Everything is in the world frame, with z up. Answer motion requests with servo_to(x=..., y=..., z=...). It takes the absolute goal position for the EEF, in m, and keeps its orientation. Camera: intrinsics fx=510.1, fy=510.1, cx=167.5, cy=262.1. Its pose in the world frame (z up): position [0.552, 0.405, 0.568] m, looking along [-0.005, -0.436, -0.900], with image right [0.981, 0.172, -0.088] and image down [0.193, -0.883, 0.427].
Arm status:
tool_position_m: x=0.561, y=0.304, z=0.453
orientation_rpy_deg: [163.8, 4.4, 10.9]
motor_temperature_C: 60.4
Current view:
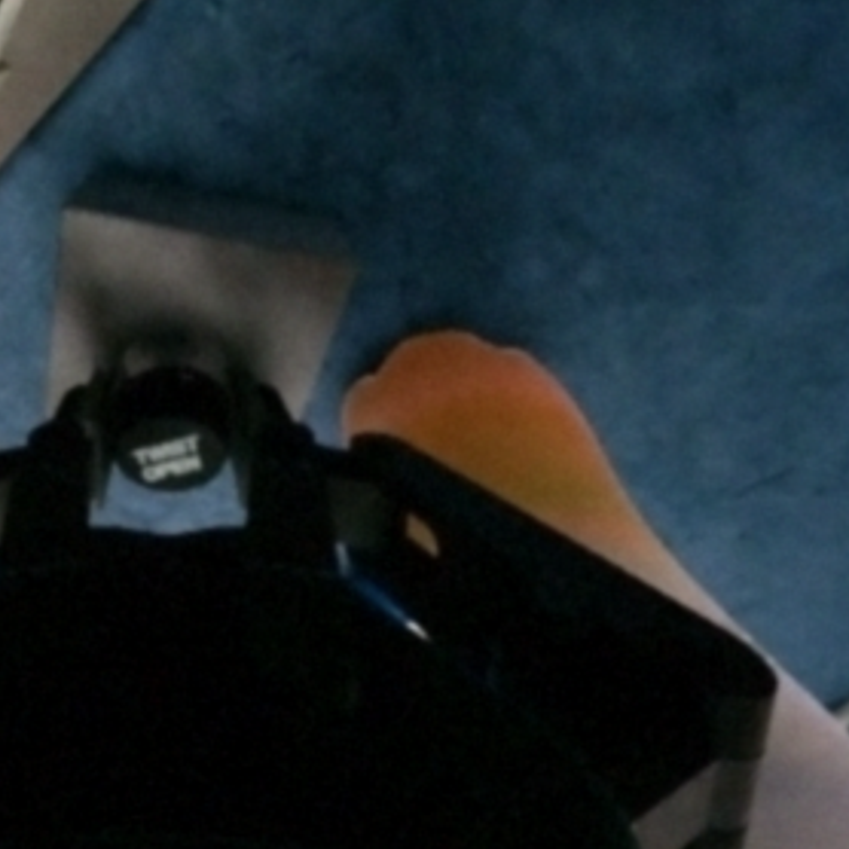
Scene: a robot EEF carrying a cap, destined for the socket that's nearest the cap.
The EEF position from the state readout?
x=0.561, y=0.304, z=0.453
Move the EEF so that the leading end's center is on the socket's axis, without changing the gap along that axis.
servo_to(x=0.561, y=0.304, z=0.453)
